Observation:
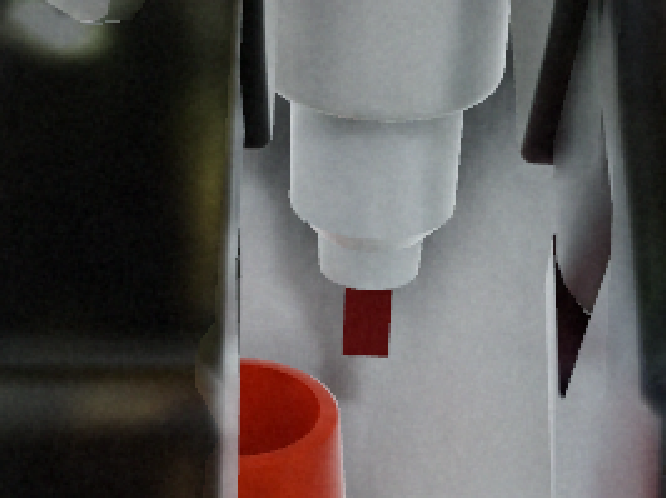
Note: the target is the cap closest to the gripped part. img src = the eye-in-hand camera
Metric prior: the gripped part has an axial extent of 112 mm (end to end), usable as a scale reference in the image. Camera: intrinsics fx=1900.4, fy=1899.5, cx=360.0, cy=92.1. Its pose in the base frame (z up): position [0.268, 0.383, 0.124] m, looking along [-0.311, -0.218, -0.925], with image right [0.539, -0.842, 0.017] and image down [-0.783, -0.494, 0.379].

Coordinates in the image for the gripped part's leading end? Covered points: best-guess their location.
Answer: (365, 345)

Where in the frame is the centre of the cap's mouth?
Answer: (233, 408)

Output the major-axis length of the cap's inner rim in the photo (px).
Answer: 173

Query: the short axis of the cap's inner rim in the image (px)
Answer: 92

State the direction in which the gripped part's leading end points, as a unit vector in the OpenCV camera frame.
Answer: [-0.04, 0.92, 0.39]

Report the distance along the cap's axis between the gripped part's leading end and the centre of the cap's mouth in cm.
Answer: 0.43 cm

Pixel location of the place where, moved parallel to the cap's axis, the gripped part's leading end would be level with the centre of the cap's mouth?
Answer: (362, 398)

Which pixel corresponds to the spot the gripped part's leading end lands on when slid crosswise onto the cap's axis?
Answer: (234, 354)

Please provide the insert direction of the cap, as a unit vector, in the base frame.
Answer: [-0.86, -0.51, 0.00]

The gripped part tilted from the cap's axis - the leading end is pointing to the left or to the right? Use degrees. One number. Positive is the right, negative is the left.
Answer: 0

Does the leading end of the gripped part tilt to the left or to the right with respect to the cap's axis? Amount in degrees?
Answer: 0°

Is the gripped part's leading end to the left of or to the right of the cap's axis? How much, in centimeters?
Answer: 0.90 cm right

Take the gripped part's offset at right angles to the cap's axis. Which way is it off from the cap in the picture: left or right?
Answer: Right

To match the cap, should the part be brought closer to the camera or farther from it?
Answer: Closer

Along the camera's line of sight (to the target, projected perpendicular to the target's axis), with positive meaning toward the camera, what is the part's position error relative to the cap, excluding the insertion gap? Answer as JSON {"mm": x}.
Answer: {"mm": -1.7}

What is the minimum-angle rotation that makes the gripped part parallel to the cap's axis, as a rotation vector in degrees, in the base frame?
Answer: [0, 0, 0]

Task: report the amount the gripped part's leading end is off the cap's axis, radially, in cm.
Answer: 0.92
